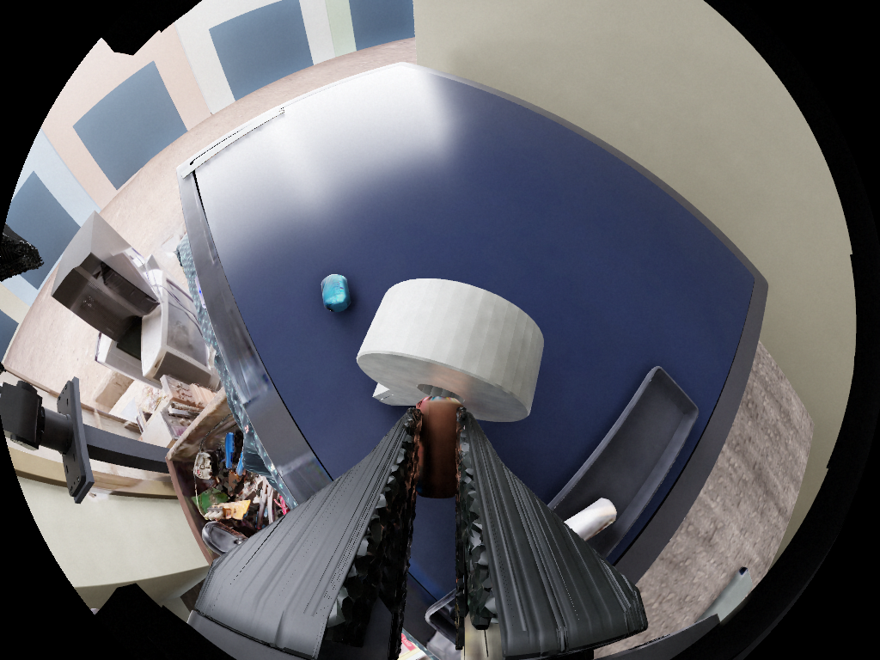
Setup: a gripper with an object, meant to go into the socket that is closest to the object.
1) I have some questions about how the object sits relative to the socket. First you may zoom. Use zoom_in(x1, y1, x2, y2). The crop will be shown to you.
zoom_in(300, 380, 510, 590)
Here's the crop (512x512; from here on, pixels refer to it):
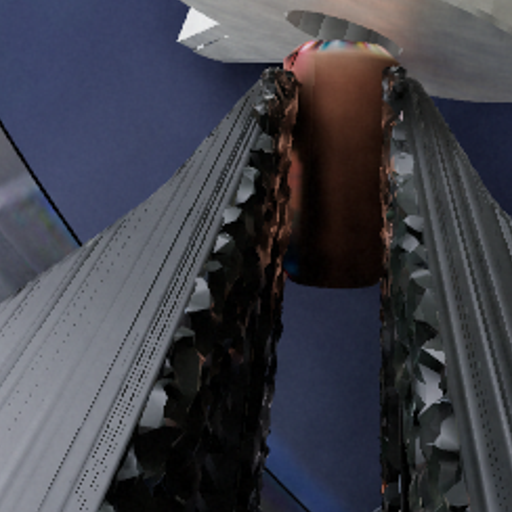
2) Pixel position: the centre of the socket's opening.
[342, 34]
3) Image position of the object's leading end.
[342, 46]
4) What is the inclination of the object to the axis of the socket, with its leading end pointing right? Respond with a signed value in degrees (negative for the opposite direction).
-15
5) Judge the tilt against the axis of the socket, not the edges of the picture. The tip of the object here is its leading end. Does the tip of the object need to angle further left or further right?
Further right
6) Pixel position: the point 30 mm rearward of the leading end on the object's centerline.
[333, 261]
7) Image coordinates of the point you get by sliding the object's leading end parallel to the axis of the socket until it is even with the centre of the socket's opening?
[347, 33]
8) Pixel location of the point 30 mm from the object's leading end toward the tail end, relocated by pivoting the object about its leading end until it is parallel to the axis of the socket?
[273, 251]
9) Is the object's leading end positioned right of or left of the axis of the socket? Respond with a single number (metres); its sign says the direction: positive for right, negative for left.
0.0005
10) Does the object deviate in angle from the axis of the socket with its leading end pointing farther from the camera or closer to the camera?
Closer
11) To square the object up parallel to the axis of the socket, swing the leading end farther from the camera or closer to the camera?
Farther
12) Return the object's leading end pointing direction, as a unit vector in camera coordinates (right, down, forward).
[0.04, -0.93, 0.37]
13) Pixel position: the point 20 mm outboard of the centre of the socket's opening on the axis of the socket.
[297, 167]
